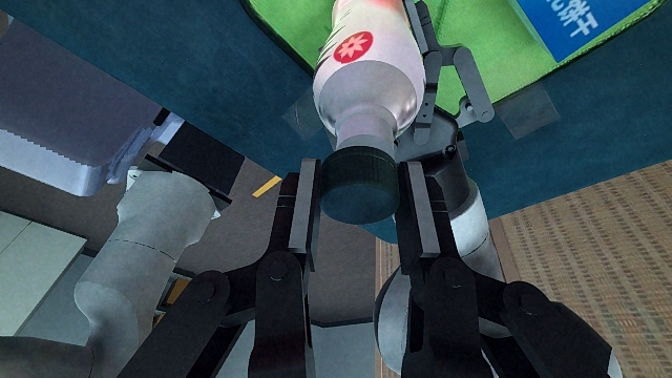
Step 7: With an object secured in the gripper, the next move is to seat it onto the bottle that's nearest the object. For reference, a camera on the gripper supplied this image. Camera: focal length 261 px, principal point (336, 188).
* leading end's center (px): (358, 171)
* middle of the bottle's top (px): (364, 157)
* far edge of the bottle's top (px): (363, 177)
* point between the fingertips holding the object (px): (359, 186)
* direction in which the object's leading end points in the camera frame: [0.03, -0.81, 0.58]

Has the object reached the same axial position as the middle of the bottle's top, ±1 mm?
no
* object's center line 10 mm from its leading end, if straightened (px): (357, 190)
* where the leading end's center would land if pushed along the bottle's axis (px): (359, 152)

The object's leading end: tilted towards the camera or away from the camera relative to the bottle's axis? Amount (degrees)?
3.2° towards

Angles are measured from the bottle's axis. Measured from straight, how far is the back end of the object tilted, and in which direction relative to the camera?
3.2°, away from the camera

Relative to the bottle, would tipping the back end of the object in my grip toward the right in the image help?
No

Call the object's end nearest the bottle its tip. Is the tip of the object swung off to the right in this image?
No.

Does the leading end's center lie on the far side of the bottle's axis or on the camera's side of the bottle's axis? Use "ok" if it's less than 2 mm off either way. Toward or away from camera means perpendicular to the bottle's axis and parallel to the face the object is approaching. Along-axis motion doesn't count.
camera's side

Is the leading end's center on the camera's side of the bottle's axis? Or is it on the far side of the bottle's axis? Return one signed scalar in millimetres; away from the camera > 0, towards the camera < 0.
-3.5
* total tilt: 4.9°
